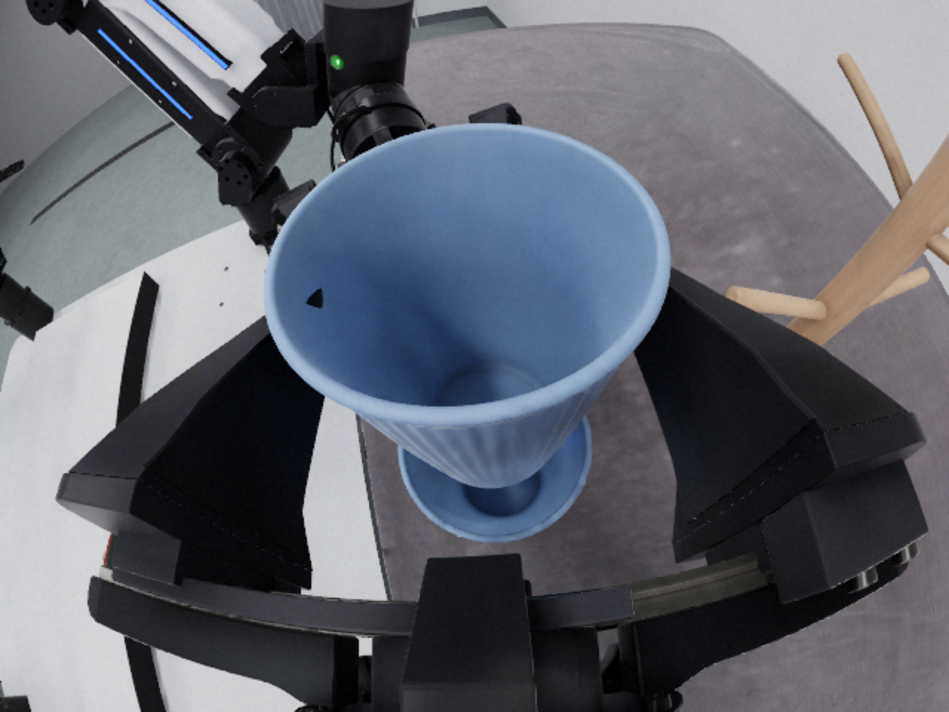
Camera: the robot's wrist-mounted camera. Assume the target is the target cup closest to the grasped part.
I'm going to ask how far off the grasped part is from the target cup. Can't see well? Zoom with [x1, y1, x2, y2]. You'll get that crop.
[240, 120, 730, 610]
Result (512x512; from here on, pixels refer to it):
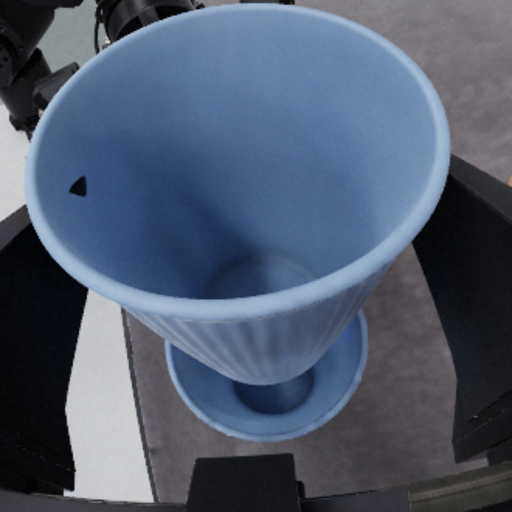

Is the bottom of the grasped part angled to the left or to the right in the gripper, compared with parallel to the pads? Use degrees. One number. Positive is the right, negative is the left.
1

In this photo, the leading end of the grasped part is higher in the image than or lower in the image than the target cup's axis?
higher

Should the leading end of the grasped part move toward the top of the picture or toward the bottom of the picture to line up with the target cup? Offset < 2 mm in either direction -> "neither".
down

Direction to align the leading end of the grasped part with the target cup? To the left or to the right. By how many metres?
0.0007 m right

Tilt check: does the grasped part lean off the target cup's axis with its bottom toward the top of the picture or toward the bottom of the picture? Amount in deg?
6° down

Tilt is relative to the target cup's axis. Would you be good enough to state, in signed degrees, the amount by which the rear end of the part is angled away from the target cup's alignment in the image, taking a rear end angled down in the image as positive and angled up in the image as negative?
-6°
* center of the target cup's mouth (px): [265, 337]
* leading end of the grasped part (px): [263, 316]
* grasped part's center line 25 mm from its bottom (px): [258, 290]
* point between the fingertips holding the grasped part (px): [238, 155]
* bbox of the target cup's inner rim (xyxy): [171, 250, 361, 435]
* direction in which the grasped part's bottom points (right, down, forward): [0.10, 0.50, 0.86]

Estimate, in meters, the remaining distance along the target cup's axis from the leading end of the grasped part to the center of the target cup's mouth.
Unclear when looking along the axis: probably 0.0000 to 0.0160 m. A side view would settle it.
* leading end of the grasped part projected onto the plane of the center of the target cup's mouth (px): [263, 319]
